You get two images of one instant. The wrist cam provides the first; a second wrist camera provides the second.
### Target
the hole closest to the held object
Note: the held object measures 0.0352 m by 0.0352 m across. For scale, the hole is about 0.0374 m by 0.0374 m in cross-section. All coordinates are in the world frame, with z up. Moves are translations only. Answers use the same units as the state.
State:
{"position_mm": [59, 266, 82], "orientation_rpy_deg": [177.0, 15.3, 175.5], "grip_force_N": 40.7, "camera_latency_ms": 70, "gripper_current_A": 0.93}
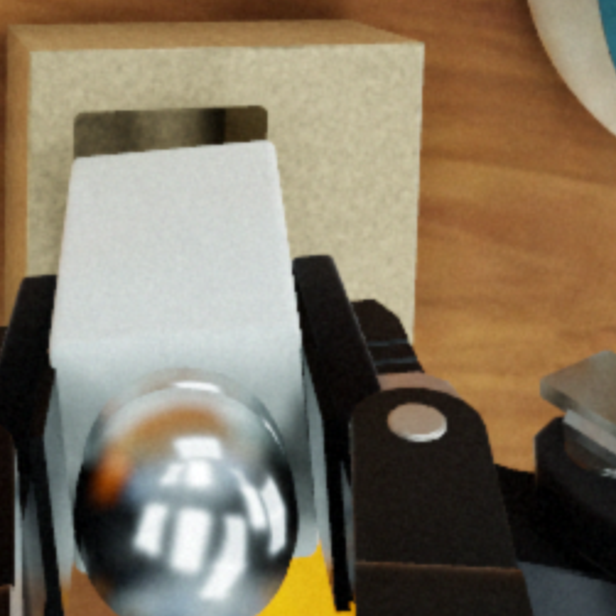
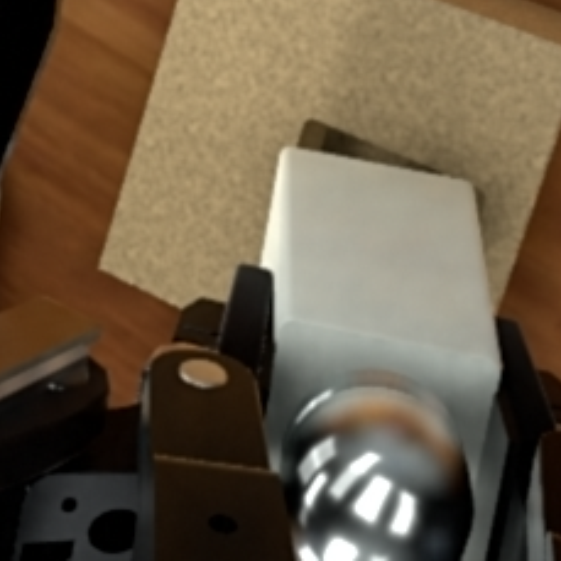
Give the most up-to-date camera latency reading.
70 ms
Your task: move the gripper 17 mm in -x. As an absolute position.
[42, 266, 82]
